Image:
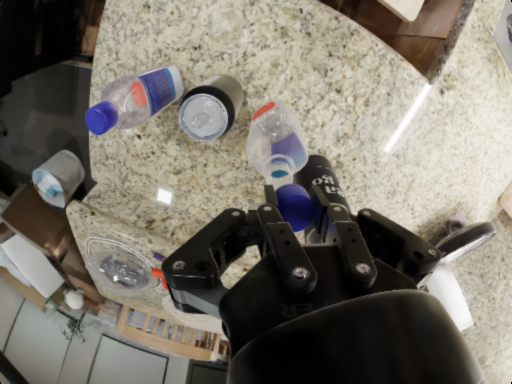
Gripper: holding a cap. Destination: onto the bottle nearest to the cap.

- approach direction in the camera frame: [0.05, -0.61, 0.79]
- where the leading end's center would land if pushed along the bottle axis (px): [287, 177]
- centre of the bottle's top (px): [279, 180]
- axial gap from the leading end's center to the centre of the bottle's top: 33.4 mm
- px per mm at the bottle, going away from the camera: 0.9
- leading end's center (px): [289, 201]
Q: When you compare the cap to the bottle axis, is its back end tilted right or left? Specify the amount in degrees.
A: right, 6.5 degrees
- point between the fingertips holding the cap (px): [289, 196]
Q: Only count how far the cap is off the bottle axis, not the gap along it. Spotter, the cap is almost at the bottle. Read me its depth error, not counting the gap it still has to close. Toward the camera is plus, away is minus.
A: +1.8 mm
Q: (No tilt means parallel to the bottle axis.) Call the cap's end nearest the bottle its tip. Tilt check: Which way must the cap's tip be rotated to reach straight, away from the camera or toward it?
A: The tip must be rotated 13.9° toward the camera.
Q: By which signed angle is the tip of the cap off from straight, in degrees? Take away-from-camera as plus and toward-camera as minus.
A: +13.9°
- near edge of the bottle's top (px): [278, 168]
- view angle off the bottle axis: 34.6 degrees
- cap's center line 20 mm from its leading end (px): [294, 213]
